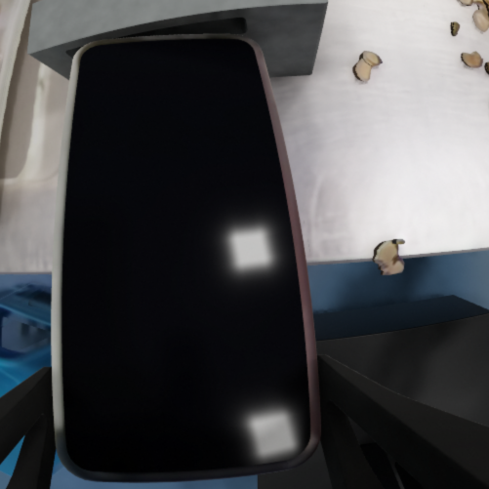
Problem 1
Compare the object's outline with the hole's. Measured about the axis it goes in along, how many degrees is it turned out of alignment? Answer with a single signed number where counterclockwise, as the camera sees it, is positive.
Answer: -15 degrees
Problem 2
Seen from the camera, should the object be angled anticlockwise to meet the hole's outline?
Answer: Yes
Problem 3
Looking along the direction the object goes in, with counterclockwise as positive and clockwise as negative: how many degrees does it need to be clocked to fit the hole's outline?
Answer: 15°
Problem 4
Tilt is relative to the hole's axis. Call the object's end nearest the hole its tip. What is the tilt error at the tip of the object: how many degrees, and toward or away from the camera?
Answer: 19° away from the camera
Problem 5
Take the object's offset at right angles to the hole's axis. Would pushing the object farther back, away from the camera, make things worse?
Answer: No
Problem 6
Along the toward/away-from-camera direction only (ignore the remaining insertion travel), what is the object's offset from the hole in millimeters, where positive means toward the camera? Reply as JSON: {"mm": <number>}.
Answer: {"mm": 1.7}
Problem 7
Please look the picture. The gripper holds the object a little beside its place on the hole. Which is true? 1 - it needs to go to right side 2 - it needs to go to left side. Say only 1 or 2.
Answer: 2
